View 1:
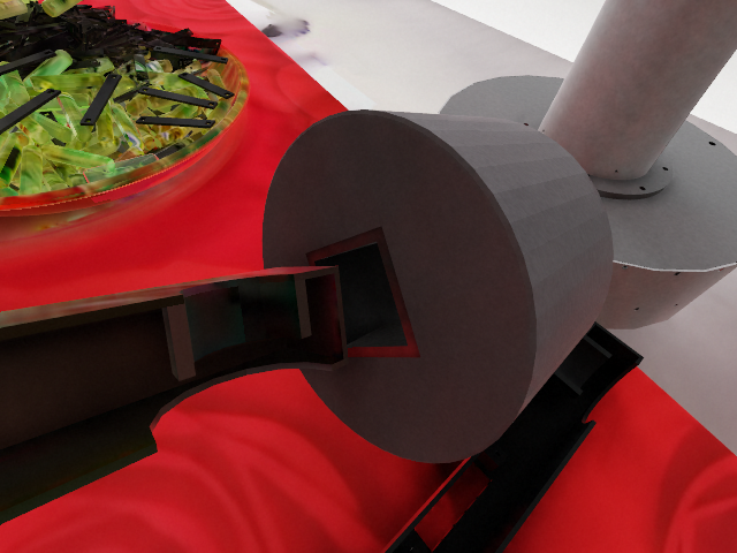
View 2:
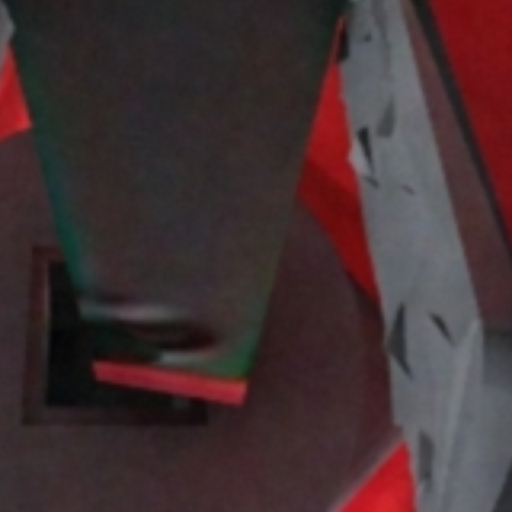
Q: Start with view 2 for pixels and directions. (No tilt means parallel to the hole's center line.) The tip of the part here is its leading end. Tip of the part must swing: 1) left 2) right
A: 1
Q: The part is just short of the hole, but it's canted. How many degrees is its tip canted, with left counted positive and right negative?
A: -4°
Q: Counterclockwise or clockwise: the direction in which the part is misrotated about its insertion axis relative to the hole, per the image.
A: clockwise
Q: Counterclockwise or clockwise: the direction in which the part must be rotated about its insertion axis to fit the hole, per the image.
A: counterclockwise
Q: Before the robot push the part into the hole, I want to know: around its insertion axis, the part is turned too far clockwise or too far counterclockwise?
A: Too far clockwise
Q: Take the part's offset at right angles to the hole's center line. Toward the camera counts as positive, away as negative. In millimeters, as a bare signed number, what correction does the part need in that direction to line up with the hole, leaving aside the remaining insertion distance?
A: 2
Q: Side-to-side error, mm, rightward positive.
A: 10 mm
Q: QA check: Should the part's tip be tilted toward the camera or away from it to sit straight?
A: The tip should be tilted 6° toward the camera.
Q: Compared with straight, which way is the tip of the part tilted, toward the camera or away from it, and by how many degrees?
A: Away from the camera, 6°
